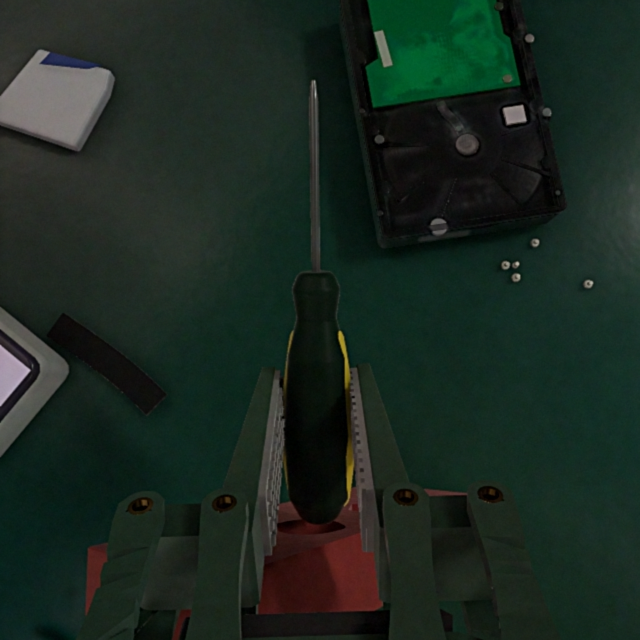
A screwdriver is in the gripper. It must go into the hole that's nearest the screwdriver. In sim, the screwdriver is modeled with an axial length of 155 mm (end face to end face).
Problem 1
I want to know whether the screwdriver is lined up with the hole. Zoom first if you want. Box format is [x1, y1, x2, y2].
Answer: [200, 320, 480, 600]
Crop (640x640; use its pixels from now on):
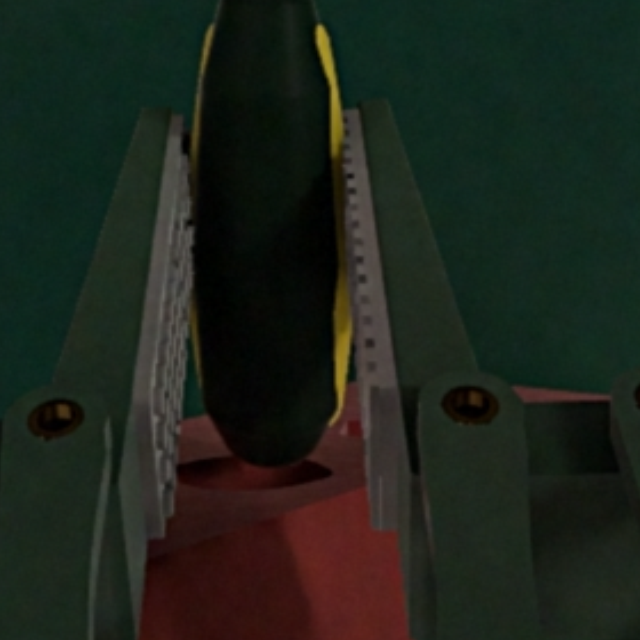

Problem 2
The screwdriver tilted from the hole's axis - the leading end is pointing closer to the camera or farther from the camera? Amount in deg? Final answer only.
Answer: Farther, 18°

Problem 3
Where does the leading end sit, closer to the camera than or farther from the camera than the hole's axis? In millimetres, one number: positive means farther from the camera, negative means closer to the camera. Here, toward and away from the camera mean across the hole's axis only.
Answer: +2

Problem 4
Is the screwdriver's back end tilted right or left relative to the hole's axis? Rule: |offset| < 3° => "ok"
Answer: ok

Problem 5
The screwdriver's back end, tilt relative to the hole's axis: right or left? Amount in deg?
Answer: 0°

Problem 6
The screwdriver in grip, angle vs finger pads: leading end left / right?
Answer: Left

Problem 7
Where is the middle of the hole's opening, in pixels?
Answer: (248, 471)

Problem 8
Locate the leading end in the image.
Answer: (272, 453)

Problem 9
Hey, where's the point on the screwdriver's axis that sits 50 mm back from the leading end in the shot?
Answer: (269, 162)

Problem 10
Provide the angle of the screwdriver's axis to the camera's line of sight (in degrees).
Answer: 60°

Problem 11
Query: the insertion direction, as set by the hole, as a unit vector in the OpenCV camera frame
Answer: [0.02, 0.99, -0.14]

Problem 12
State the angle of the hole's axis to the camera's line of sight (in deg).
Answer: 78°

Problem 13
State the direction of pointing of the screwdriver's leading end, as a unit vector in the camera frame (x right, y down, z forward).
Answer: [0.01, 0.98, 0.19]

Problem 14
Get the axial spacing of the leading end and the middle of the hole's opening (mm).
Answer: 2 mm

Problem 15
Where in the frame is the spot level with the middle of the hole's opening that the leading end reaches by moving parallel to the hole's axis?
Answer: (272, 468)

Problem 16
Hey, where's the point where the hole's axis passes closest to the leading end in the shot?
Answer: (247, 456)

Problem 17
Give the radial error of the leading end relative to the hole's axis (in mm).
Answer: 4 mm
